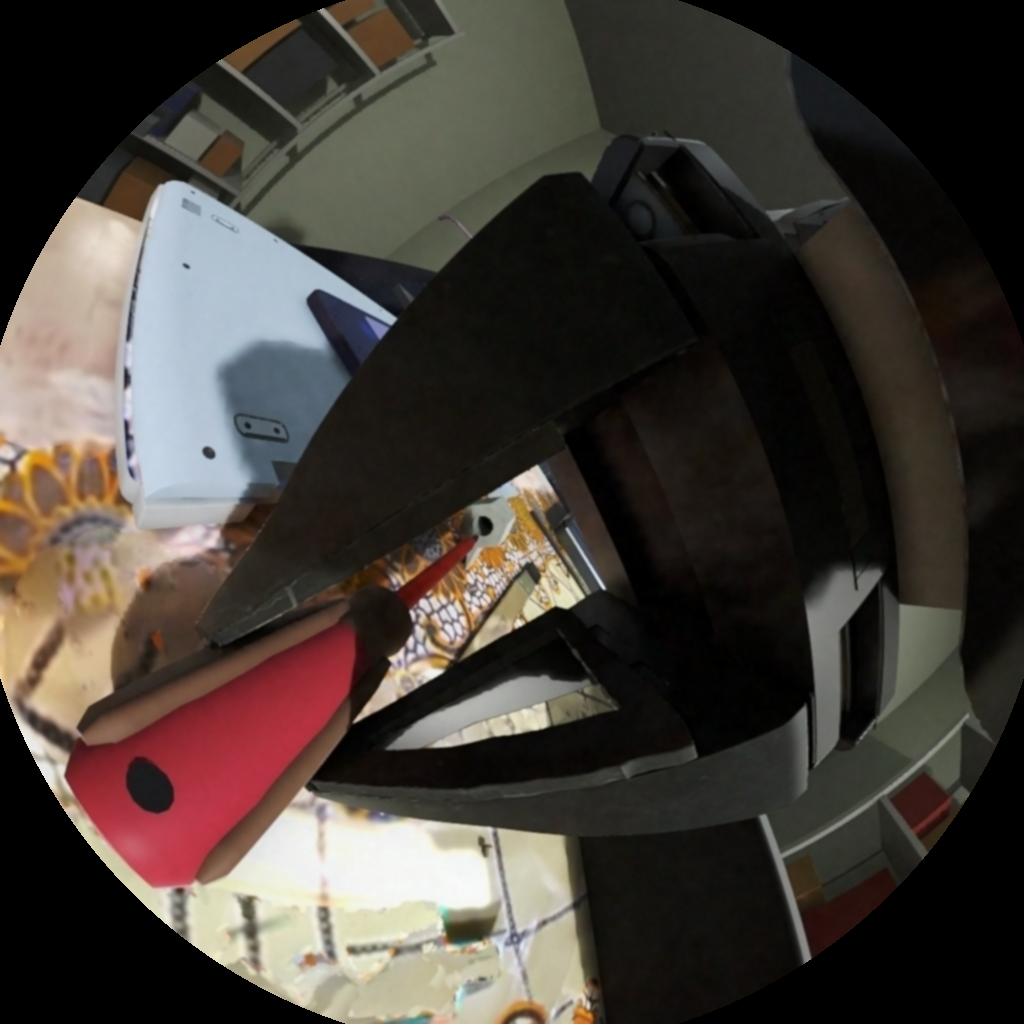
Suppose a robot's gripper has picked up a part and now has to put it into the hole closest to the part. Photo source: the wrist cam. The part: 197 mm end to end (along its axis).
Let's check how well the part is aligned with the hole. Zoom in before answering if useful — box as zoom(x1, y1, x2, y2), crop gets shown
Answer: zoom(440, 480, 540, 580)
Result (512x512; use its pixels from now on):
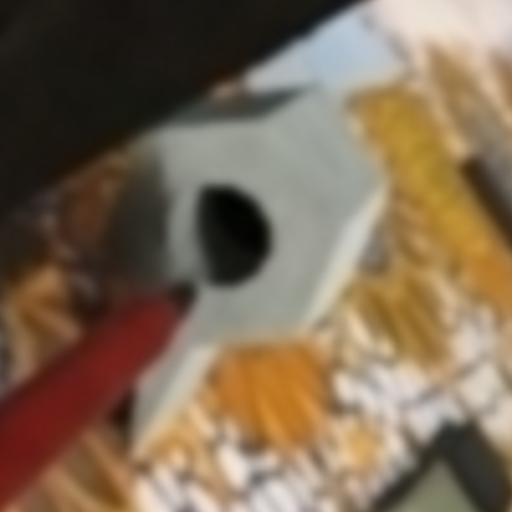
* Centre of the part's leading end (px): x=193, y=289
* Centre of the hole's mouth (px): x=220, y=236
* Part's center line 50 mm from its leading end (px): x=37, y=406
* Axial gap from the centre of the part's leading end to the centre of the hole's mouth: 0.0015 m
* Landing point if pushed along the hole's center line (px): x=197, y=285
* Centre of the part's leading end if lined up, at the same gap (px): x=216, y=239
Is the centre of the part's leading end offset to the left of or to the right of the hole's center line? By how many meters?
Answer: Left, 0.0026 m
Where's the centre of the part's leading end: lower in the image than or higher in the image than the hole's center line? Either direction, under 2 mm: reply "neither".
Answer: Lower
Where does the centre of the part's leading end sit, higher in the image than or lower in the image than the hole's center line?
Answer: Lower
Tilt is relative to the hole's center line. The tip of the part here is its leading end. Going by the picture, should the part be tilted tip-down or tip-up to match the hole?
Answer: tip-up
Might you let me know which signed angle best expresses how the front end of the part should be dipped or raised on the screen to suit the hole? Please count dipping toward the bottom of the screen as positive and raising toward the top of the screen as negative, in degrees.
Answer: -2.8°
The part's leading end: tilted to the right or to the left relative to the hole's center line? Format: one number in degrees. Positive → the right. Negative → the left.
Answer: -0.8
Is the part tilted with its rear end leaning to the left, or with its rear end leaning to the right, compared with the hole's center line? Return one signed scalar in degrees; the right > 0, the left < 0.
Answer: 0.8
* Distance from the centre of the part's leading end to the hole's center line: 0.0062 m
